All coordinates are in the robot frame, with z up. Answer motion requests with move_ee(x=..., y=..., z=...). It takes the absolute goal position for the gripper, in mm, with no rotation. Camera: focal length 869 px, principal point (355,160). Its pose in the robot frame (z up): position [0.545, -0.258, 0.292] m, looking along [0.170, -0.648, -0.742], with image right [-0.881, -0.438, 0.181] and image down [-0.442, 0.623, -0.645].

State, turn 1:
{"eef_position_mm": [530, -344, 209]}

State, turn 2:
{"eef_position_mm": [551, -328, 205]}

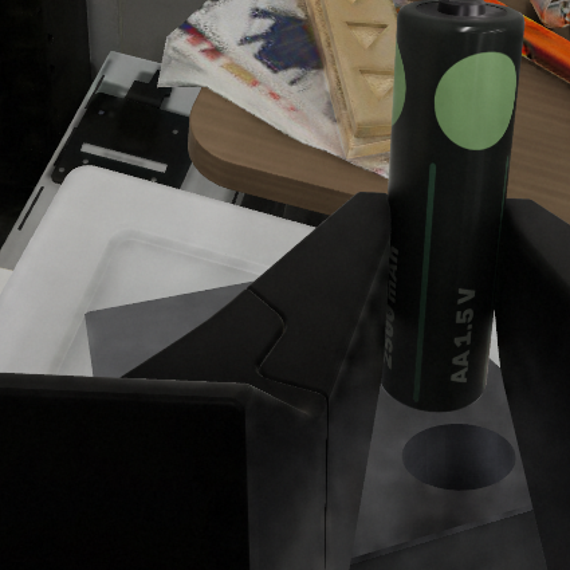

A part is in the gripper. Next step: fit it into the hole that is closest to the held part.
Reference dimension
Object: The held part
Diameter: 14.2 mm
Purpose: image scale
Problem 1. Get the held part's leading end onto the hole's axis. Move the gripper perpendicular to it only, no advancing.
move_ee(x=548, y=-328, z=207)

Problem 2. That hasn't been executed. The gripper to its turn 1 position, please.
move_ee(x=530, y=-344, z=209)
